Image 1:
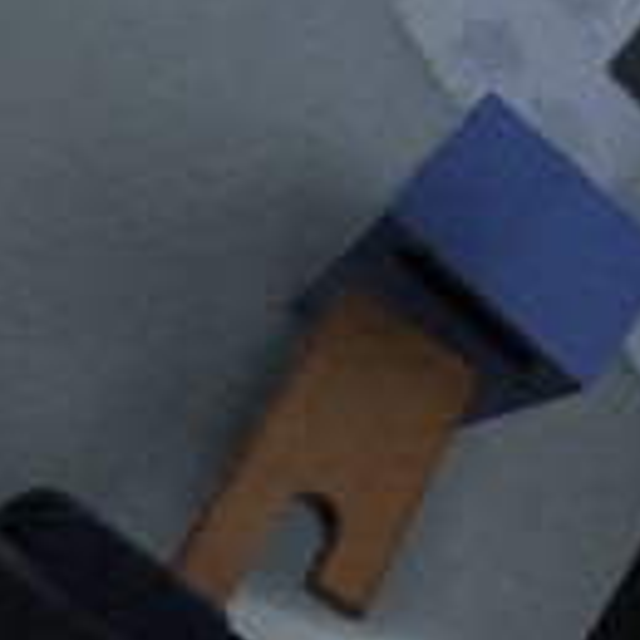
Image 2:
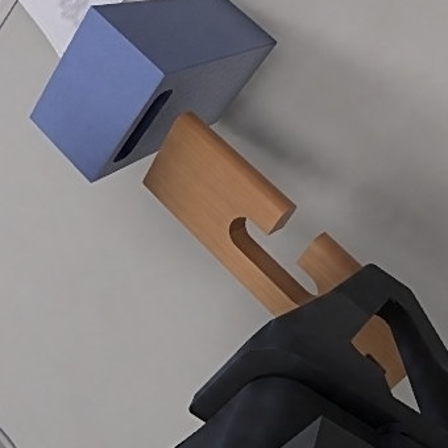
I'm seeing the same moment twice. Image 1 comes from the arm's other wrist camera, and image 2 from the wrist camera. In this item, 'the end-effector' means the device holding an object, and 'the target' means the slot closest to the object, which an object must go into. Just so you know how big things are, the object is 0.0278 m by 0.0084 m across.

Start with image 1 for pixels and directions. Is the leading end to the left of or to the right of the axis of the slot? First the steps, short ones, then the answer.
Leading end at (406, 337), slot at (466, 309)
Gap along the axis ≈ 7.9 mm
Pushed straight in, it lands at (434, 301)
Its miss has a component of 29.8 px to the left
Scale that way ≈ 6.09 px/mm
Offset = 29.8 / 6.09 = 4.9 mm
Answer: left
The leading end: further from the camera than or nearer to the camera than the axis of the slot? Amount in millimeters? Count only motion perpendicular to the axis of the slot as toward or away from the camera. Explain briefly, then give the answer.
Image 1: leading end at (406, 337), slot at (466, 309)
Image 2: leading end at (167, 149), slot at (142, 127)
Let g be the gap along the axis, d the offset away from image 1's camera, and s the offset to the right in image 1
s ≈ -4.9 mm
In image 1 it looks 9.8 mm out along the axis: 0.93 g + 0.36 d = 9.8
In image 2 it looks -0.6 mm across the axis (down is positive): -0.65 d - 0.76 s = -0.6
Solving: g = 8.0 mm, d = 6.7 mm
Answer: 6.7 mm further
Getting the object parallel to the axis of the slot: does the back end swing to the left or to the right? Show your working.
Leading end at (406, 337)
30 mm back along its center line: (318, 498)
If it were straight, that would be at (289, 487)
The difference has a component of 30.0 px to the right
At about 6.71 px/mm, that's 30.0 / 6.71 = 4.5 mm
Its back end leans asin(4.5 / 30) = 9° that way, so its leading end points to the left
Answer: left
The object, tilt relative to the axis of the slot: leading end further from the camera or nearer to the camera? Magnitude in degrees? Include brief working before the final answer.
If it were straight, the object would be seen about 72° from end-on
It's seen about 63° from end-on
Its back end leans 72 - 63 = 9° nearer to the camera, so its leading end points further from the camera
Answer: 9 deg further
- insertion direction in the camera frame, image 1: [0.59, -0.64, 0.49]
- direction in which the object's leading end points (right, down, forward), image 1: [0.43, -0.64, 0.63]
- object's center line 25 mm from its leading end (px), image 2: (226, 205)
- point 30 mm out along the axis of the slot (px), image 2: (217, 201)
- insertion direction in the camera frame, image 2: [-0.69, -0.68, 0.25]
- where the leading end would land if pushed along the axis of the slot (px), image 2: (149, 131)
